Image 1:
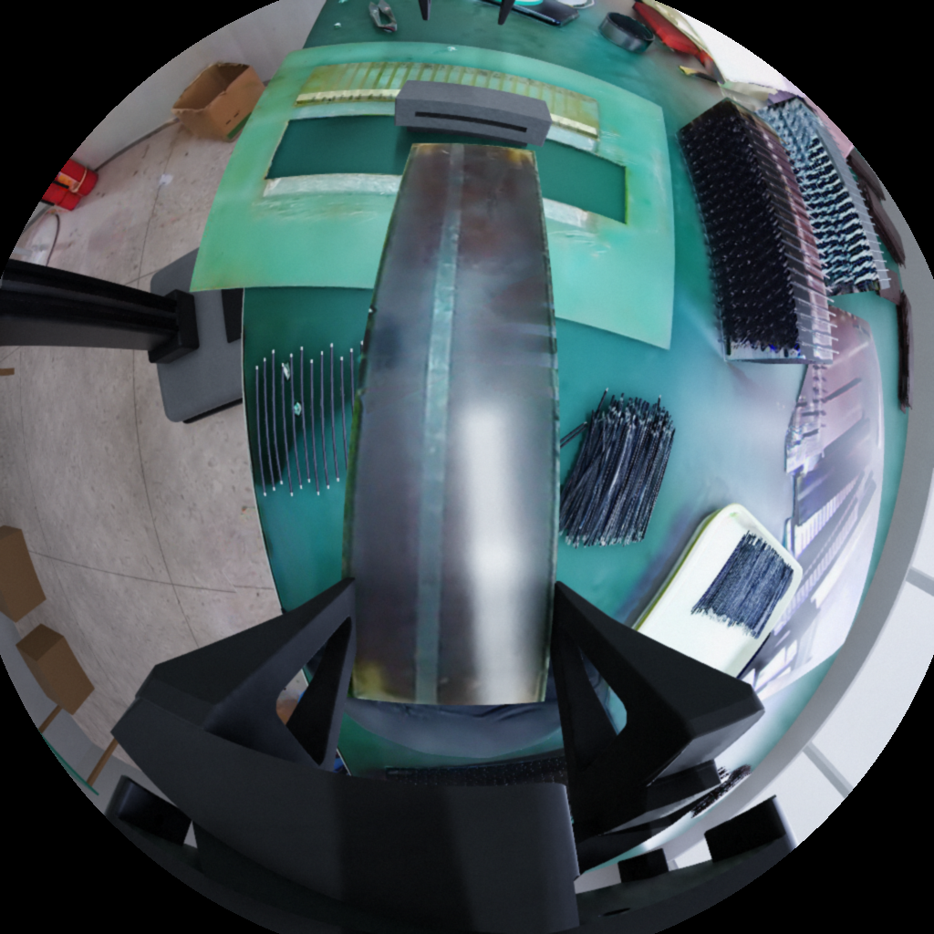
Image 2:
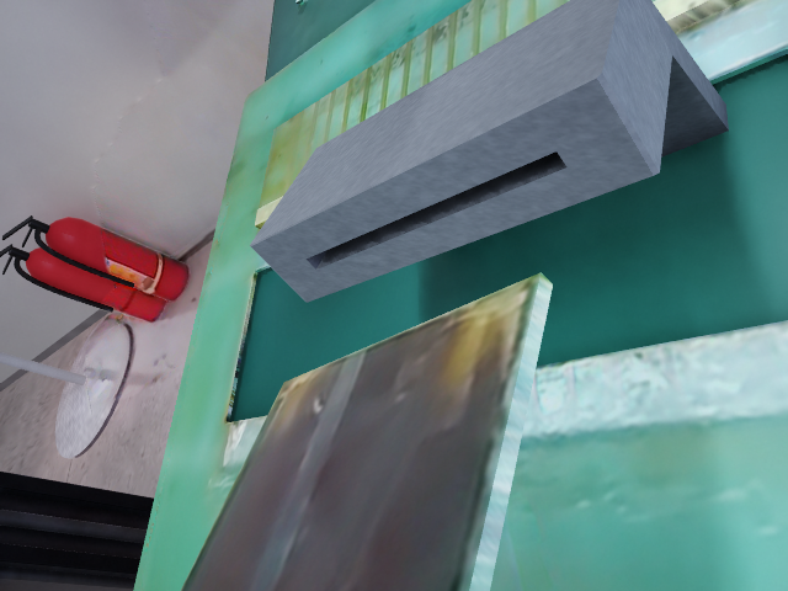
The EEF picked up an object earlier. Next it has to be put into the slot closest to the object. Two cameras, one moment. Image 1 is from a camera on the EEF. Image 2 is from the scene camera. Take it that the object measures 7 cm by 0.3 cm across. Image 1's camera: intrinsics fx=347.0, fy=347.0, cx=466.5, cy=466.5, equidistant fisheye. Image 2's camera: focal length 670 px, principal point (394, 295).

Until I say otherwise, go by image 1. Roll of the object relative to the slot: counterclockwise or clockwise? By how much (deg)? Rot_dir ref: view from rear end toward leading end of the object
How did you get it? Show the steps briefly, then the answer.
Across its leading end, its midline runs from (412, 145) to (534, 152)
Matched to the slot, that would run from (412, 139) to (532, 157)
So it's rolled about 6° counterclockwise
Answer: counterclockwise, 6°
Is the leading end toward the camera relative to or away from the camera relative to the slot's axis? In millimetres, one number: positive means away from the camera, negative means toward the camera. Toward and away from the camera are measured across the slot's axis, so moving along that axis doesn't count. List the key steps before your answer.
Image 1: leading end at (473, 146), slot at (471, 119)
Image 2: leading end at (394, 341), slot at (417, 220)
Let g be the gap along the axis, d the offset away from image 1's camera, and s the offset to the right in image 1
s ≈ 3.1 mm
In image 1 it looks 17.2 mm out along the axis: 0.39 g + 0.92 d - 0.01 s = 17.2
In image 2 it looks 22.3 mm out along the axis: 0.69 g + 0.34 d - 0.63 s = 22.3
Solving: g = 32.8 mm, d = 4.8 mm
Answer: 4.8
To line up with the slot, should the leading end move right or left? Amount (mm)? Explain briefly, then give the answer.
Leading end at (473, 146), slot at (471, 119)
Gap along the axis ≈ 32.7 mm
Pushed straight in, it lands at (475, 126)
Its miss has a component of 4.9 px right
Scale that way ≈ 1.6 px/mm
Offset = 4.9 / 1.6 = 3.1 mm
Answer: left, 3.1 mm
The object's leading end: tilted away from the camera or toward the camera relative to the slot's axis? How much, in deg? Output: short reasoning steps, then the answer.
If it were straight, the object would be seen about 27° from end-on
It's seen about 29° from end-on
Its rear end leans 29 - 27 = 2° away from the camera, so its leading end points toward the camera
Answer: toward, 2°
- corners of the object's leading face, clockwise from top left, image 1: (412, 143), (534, 150), (533, 154), (412, 147)
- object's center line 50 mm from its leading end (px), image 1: (470, 191)
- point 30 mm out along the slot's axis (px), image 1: (469, 137)
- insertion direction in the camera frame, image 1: [0.05, -0.98, 0.17]
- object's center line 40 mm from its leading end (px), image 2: (315, 544)
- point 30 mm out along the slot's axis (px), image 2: (371, 319)
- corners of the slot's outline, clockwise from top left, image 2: (306, 259), (556, 151), (567, 167), (316, 269)
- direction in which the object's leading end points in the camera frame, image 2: [0.30, -0.72, 0.63]
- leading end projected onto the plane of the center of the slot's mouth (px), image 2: (441, 229)
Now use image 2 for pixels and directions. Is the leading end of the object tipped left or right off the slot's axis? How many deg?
left, 1°
